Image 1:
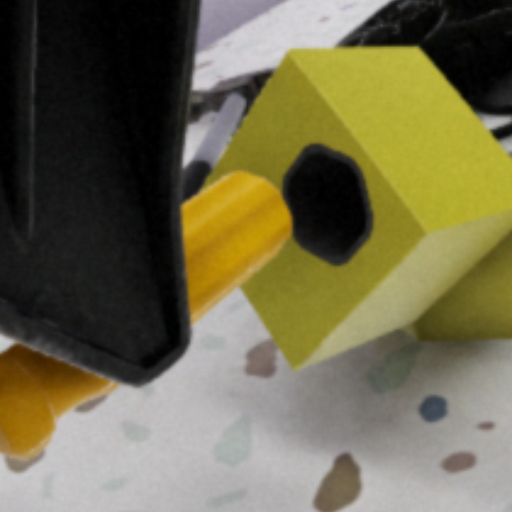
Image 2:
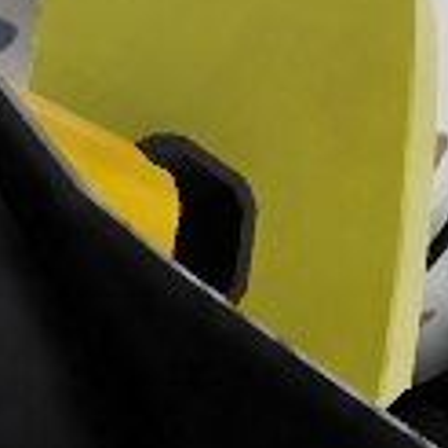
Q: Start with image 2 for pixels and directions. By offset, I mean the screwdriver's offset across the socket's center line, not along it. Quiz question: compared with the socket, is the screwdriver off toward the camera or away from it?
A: Toward it
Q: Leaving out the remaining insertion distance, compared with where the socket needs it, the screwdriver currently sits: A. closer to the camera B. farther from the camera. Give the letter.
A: A
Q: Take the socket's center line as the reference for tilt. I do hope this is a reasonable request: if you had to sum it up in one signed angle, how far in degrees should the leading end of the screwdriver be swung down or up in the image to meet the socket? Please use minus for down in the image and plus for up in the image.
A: +4°
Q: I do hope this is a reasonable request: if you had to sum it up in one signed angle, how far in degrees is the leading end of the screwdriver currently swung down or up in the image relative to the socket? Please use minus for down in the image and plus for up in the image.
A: -4°
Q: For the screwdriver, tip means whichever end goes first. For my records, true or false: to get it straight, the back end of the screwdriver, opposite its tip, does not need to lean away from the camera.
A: True
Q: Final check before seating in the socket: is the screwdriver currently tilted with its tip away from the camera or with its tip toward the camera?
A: It is tilted with its tip 18° toward the camera.
